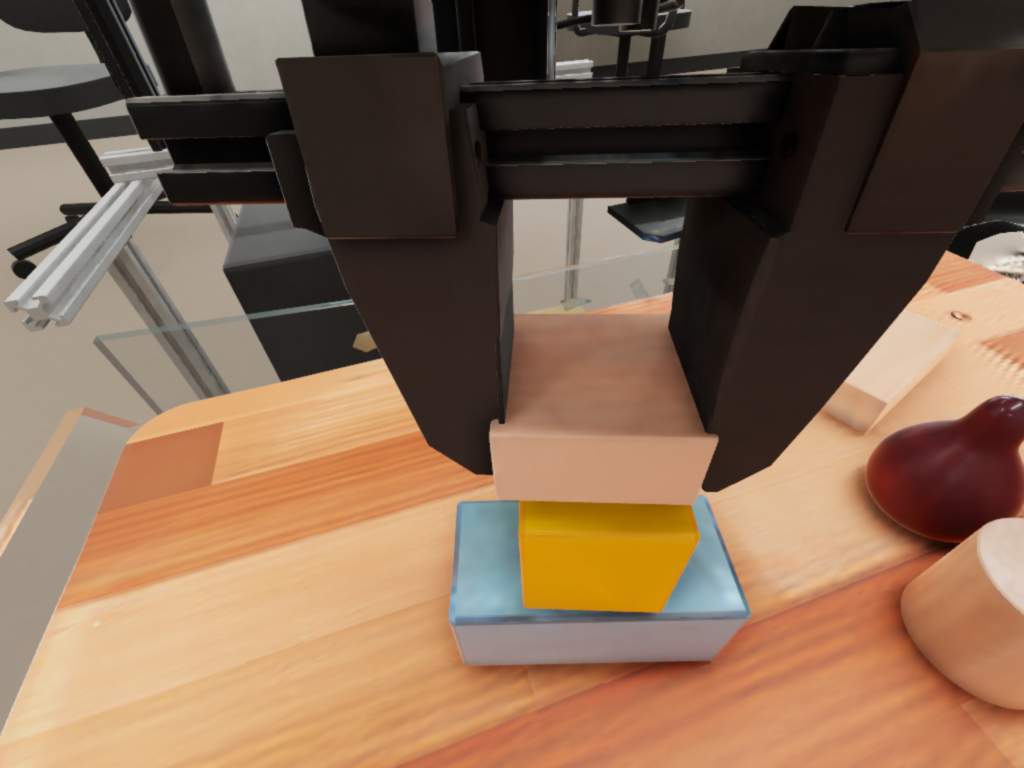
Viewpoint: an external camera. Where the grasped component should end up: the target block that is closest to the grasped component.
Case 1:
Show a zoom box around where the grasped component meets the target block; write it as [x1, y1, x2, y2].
[380, 350, 730, 700]
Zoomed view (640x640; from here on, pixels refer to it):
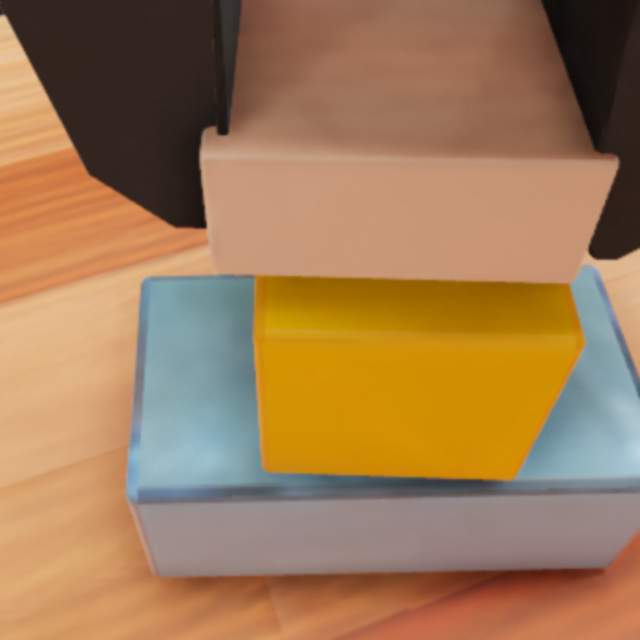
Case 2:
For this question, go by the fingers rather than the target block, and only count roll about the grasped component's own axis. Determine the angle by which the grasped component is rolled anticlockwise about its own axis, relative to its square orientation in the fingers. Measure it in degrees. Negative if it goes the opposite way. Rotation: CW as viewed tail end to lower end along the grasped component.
0
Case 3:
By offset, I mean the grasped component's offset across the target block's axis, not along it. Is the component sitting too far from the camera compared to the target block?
Yes
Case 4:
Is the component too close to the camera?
No.
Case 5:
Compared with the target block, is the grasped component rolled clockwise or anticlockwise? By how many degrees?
clockwise, 1°
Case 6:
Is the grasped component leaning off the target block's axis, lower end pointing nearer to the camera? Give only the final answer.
yes
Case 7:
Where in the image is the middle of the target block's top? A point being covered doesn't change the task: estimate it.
(402, 200)
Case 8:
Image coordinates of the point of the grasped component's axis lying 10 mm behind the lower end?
(387, 68)
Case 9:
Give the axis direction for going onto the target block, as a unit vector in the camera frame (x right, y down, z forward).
[0.04, 0.73, 0.68]
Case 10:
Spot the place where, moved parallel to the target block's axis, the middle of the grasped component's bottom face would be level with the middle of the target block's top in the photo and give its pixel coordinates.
(375, 182)
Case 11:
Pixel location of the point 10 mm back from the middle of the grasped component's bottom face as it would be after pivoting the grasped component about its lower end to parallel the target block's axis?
(388, 72)
